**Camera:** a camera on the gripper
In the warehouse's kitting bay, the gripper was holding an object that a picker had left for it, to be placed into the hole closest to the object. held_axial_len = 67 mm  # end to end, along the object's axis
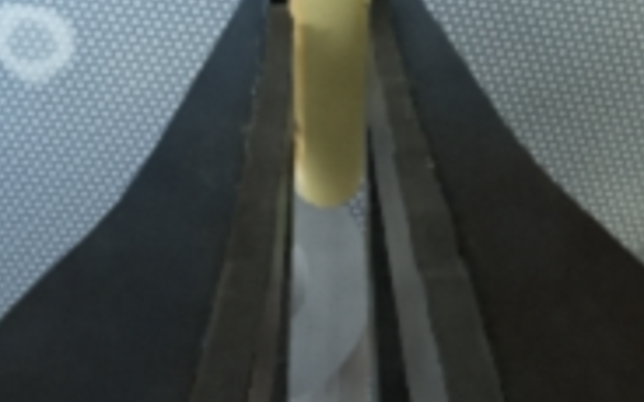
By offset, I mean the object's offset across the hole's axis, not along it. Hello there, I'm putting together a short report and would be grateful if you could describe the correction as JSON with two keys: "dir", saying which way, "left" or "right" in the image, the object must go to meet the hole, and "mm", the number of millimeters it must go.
{"dir": "left", "mm": 8.4}

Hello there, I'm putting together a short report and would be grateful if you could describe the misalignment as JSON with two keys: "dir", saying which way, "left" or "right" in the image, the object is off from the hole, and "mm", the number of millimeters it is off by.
{"dir": "right", "mm": 8.4}

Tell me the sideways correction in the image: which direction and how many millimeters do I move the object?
Left, 8.4 mm

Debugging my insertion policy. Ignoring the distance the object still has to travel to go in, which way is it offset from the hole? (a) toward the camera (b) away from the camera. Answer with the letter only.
a

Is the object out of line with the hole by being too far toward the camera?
Yes

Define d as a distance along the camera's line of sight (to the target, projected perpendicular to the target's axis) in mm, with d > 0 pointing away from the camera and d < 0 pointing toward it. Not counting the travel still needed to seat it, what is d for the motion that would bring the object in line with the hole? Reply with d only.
1.2
